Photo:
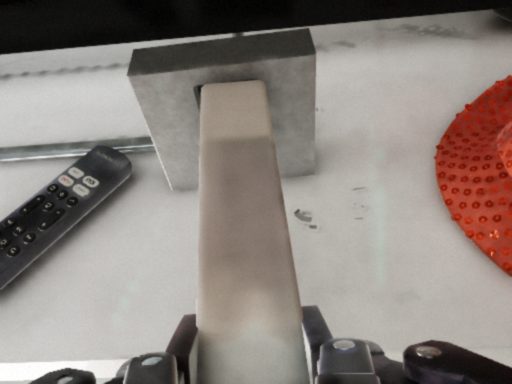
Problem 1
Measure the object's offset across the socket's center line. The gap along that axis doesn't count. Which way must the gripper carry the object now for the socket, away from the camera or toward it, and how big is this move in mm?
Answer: Away from the camera, 4.3 mm.
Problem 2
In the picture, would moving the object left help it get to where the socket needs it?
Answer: Yes
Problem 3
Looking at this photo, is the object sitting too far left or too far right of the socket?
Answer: It's sitting too far right.
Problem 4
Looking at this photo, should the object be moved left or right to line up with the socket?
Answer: It should be moved left.
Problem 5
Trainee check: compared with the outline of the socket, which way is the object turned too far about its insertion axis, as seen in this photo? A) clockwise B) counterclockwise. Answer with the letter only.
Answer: A
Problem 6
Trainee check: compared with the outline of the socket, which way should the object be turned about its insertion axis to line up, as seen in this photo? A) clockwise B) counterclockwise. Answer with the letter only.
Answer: B
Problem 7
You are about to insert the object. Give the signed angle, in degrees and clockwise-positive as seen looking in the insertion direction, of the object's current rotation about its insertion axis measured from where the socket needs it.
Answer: +3°
